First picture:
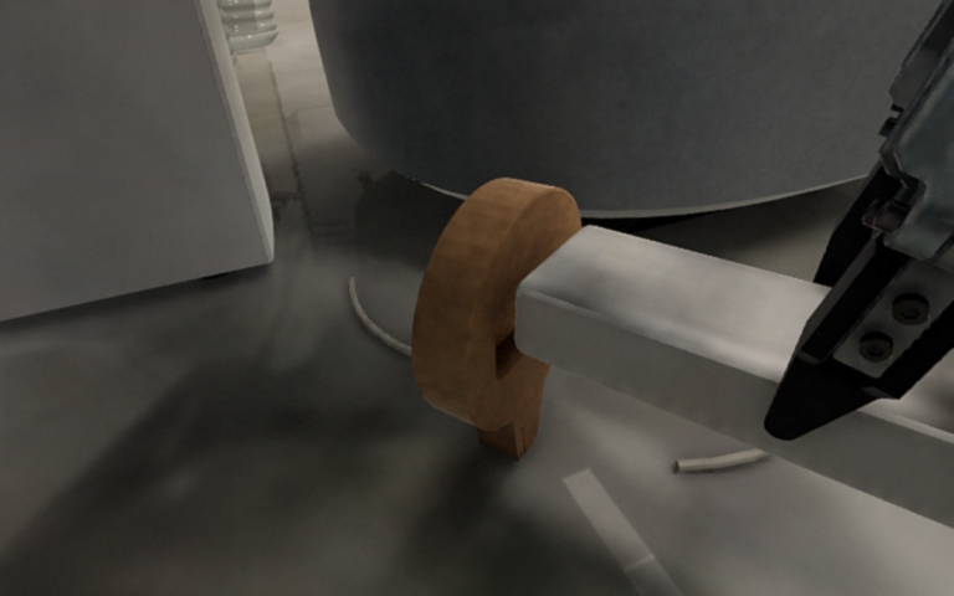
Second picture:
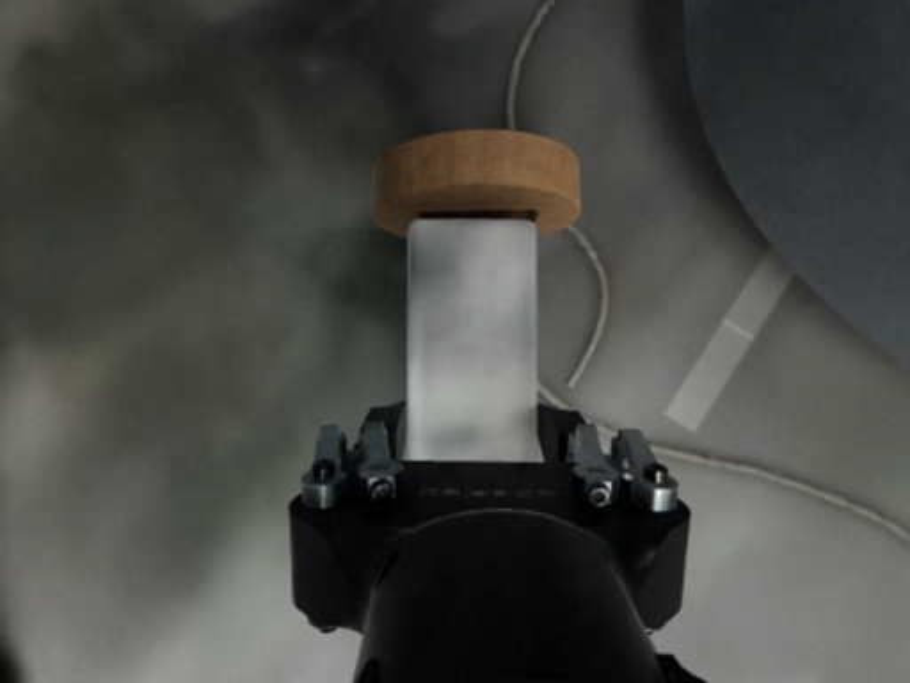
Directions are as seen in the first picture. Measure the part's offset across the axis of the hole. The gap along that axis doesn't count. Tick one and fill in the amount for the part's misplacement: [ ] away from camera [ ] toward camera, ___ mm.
Toward camera, 12.9 mm
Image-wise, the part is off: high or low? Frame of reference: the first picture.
High
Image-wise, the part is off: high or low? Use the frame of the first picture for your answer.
High
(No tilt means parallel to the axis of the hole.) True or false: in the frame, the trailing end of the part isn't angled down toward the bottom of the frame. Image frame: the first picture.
False
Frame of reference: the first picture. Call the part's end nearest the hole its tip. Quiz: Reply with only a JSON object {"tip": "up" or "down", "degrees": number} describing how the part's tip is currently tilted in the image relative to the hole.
{"tip": "up", "degrees": 2}
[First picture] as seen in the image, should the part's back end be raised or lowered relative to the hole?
it should be raised.
